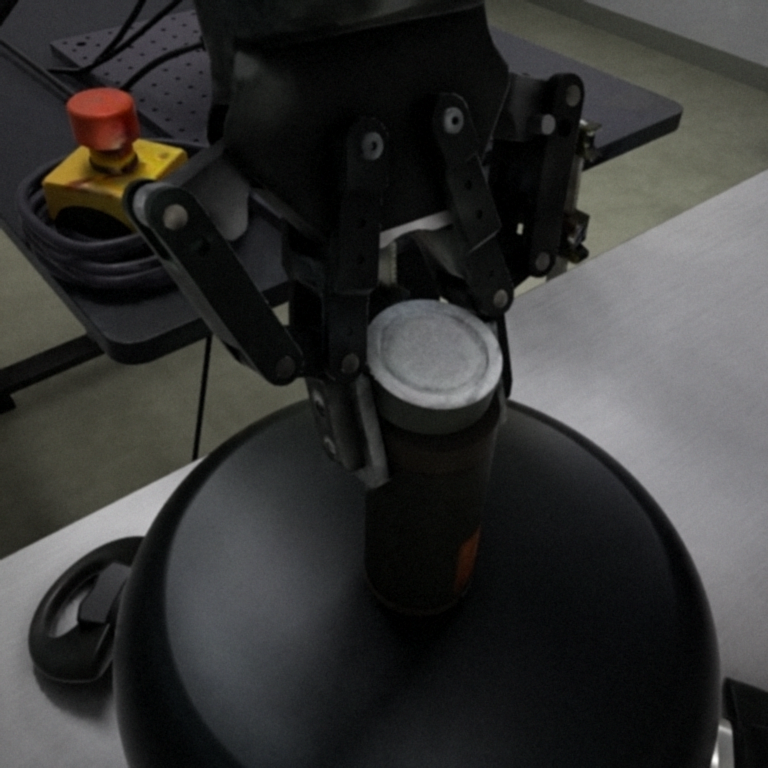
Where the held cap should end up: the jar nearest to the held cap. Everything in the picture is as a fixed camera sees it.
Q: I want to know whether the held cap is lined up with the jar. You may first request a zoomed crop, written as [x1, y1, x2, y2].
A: [280, 240, 580, 540]
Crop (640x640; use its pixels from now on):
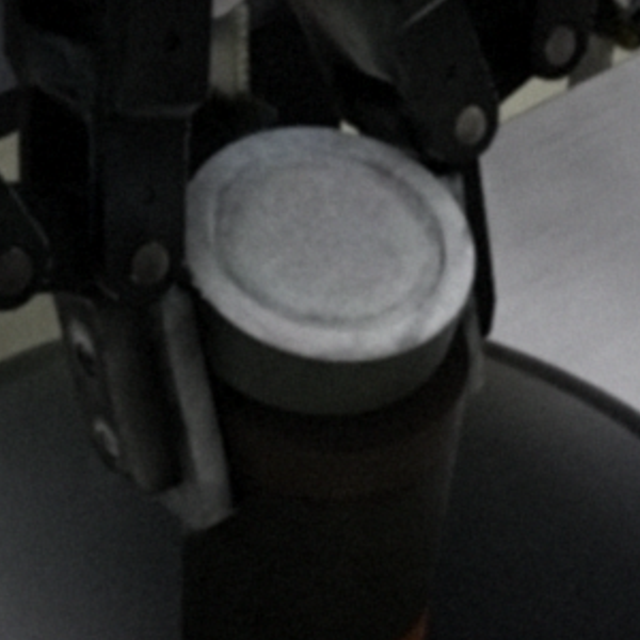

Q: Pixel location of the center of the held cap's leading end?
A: (311, 295)

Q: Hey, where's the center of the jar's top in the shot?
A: (327, 345)

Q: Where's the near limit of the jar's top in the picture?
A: (319, 450)

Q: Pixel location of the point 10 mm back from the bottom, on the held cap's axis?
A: (324, 249)

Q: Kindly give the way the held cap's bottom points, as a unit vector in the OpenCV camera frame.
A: [-0.13, 0.61, 0.78]

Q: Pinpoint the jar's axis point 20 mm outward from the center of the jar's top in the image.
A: (338, 237)

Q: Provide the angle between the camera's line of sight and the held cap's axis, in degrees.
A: 39.9°

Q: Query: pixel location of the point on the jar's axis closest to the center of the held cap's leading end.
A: (331, 311)

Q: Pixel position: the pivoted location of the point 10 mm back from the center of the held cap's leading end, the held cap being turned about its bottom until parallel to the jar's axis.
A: (315, 240)

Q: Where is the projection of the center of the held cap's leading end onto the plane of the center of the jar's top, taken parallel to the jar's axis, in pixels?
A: (308, 329)

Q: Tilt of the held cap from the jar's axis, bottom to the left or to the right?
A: left

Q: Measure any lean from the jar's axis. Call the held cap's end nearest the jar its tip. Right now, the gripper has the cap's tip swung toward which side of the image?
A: Left

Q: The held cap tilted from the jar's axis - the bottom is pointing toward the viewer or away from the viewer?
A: away

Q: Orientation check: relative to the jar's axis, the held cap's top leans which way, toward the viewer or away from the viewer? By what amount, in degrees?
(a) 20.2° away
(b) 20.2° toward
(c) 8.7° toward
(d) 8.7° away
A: c

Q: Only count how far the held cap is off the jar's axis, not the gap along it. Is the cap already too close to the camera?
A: No

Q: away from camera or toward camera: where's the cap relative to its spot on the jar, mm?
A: away from camera, 3.0 mm
